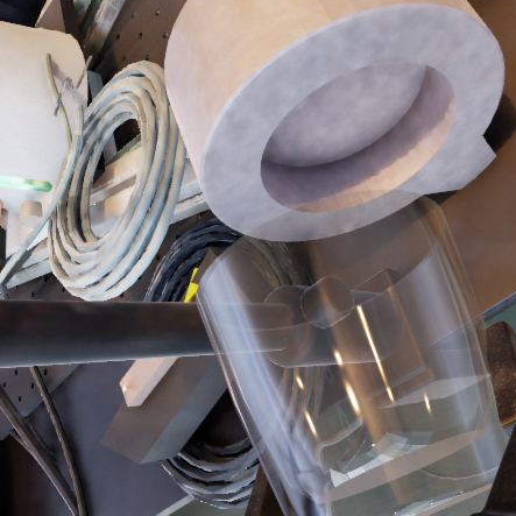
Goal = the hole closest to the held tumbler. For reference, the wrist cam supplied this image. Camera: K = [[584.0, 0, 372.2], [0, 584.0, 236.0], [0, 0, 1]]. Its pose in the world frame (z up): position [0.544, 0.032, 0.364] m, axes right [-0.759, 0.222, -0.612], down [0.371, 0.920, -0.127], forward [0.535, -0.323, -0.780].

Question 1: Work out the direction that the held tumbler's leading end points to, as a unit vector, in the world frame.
[0.21, -0.98, -0.03]

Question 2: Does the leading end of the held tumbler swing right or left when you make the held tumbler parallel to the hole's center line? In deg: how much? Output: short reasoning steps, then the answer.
Leading end at (327, 269)
50 mm back along its center line: (388, 432)
If it were straight, that would be at (398, 427)
The difference has a component of 10.8 px left
At about 3.84 px/mm, that's 10.8 / 3.84 = 2.8 mm
Its back end leans asin(2.8 / 50) = 3° that way, so its leading end points right
So: 3° left

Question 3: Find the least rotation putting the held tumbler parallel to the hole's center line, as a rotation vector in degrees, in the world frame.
[-2, 0, 3]

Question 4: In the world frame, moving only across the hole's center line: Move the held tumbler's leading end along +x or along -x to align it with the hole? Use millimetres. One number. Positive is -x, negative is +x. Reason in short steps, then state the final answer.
Move right ≈ 28.8 mm, along [-0.84, -0.22, -0.50]
Move to the far side ≈ 22.3 mm, along [0.48, 0.13, -0.87]
x: 28.8 × -0.84 + 22.3 × 0.48 = -13.5 mm
So: 13.5

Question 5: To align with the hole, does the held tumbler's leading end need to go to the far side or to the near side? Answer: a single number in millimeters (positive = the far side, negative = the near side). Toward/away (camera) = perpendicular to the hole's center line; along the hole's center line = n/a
22.3

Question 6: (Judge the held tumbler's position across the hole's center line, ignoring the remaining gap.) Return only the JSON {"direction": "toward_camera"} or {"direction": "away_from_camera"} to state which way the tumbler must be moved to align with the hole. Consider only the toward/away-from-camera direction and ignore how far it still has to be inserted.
{"direction": "away_from_camera"}
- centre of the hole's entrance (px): (362, 146)
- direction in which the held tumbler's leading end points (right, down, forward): [-0.36, -0.82, 0.45]
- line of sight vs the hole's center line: 55°
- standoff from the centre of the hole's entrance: 49.9 mm
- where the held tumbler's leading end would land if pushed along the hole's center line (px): (272, 148)
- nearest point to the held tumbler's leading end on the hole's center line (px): (421, 254)
